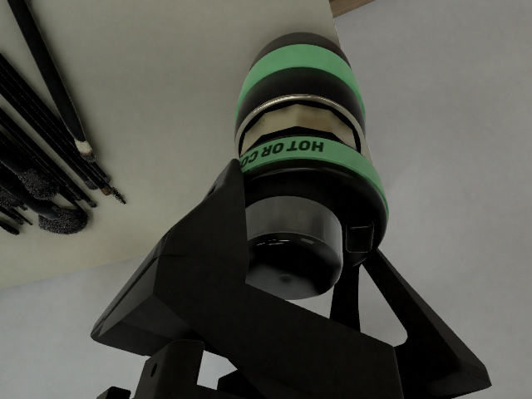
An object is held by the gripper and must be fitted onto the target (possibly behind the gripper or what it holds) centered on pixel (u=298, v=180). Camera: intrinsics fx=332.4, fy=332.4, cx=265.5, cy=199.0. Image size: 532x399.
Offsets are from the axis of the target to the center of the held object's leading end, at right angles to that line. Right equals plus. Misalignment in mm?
1.5 mm

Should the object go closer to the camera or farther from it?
Farther

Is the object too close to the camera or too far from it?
Too close
